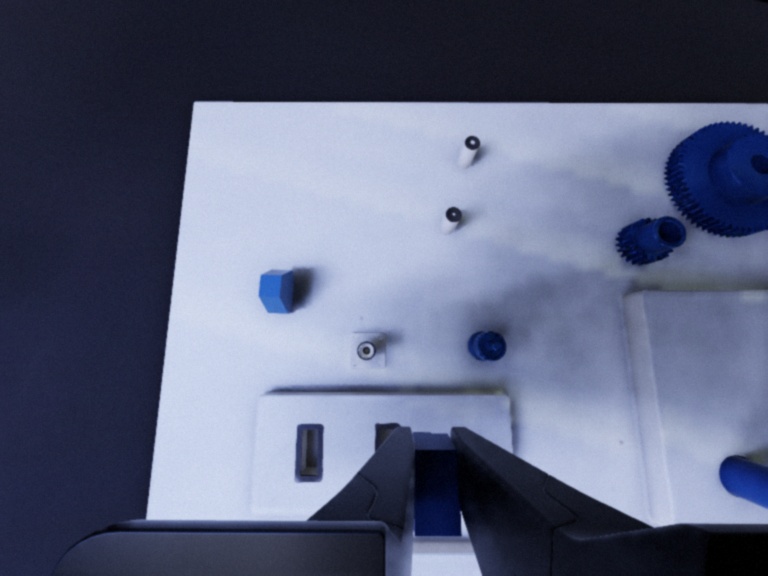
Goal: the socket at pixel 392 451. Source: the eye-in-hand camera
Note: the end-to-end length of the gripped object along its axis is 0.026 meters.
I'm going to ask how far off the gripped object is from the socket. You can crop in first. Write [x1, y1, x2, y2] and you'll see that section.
[330, 360, 490, 520]
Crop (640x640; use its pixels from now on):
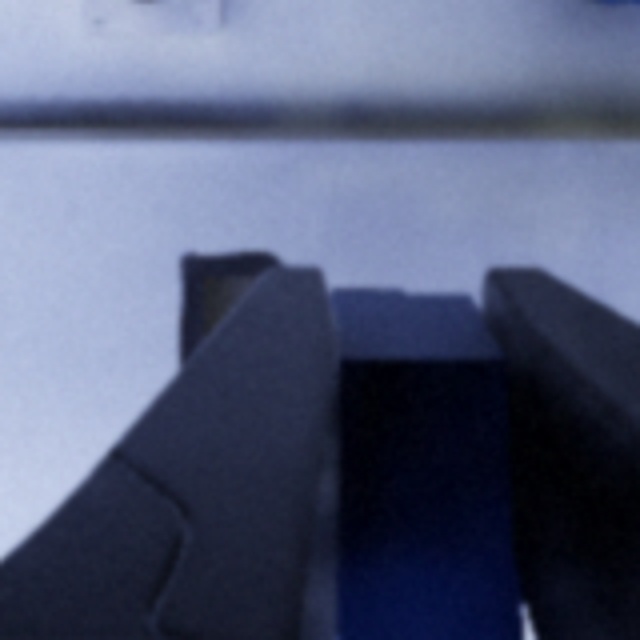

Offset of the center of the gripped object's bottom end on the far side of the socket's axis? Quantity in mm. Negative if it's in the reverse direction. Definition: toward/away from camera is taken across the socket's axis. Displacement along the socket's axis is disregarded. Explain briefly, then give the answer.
Leading end at [380, 391], socket at [248, 364]
Gap along the axis ≈ 37.2 mm
Pushed straight in, it lands at [338, 282]
Its miss has a component of 59.0 px to the near side
Scale that way ≈ 9.41 px/mm
Offset = 59.0 / 9.41 = 6.3 mm
So: -6.3

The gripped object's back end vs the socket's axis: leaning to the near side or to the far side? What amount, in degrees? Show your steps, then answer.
Leading end at [380, 391]
20 mm back along its center line: [414, 489]
If it were straight, that would be at [416, 485]
The difference has a component of 3.8 px to the far side
At about 15.36 px/mm, that's 3.8 / 15.36 = 0.2 mm
Its back end leans asin(0.2 / 20) = 1° that way, so its leading end points to the near side
So: far side, 1°
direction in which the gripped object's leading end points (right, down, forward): [0.00, 0.16, 0.99]
